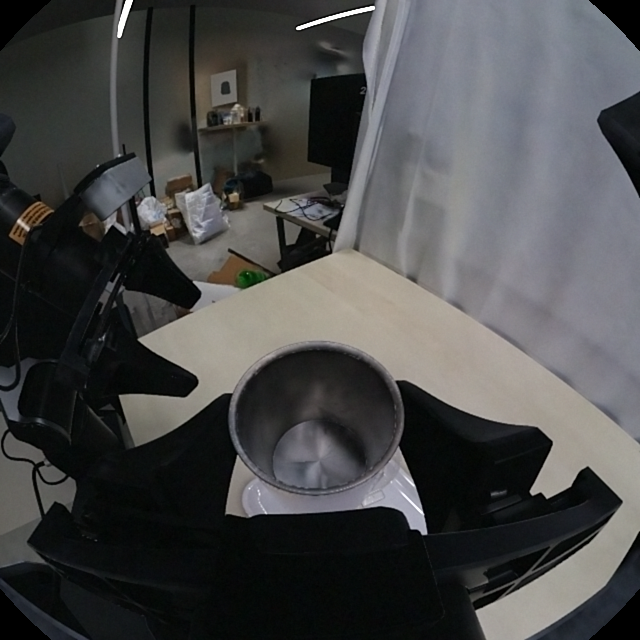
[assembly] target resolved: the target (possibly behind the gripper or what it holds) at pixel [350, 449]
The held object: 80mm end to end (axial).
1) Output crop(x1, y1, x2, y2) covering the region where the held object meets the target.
crop(150, 320, 470, 640)
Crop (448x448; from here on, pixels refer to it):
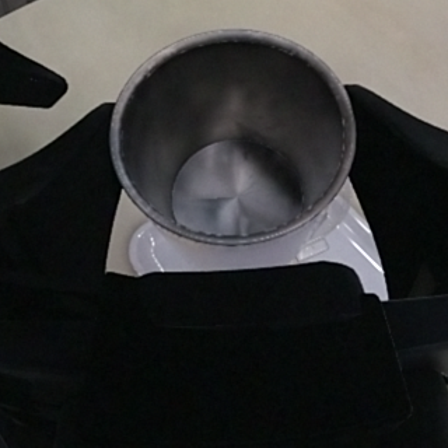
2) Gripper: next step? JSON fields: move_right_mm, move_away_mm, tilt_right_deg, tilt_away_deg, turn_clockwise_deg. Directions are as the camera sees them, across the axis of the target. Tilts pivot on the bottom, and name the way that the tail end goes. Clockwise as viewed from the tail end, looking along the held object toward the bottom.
{"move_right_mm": 17.9, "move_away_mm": 31.8, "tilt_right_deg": 2, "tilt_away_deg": 3, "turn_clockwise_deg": 0}
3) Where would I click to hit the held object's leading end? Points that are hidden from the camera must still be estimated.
(238, 205)
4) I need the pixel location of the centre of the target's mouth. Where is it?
(281, 180)
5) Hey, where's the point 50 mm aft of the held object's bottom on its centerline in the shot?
(234, 163)
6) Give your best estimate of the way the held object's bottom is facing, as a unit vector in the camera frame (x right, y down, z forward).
[0.02, 0.72, 0.69]
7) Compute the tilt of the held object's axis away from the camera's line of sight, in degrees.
17.1 deg
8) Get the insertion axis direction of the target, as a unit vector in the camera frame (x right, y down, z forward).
[-0.03, 0.75, 0.66]
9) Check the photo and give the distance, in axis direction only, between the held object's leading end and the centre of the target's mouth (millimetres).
34 mm
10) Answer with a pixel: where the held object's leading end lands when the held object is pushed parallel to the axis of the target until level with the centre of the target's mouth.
(235, 226)
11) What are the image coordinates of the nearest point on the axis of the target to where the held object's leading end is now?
(289, 153)
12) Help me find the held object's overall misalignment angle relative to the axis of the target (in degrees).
4.1 deg
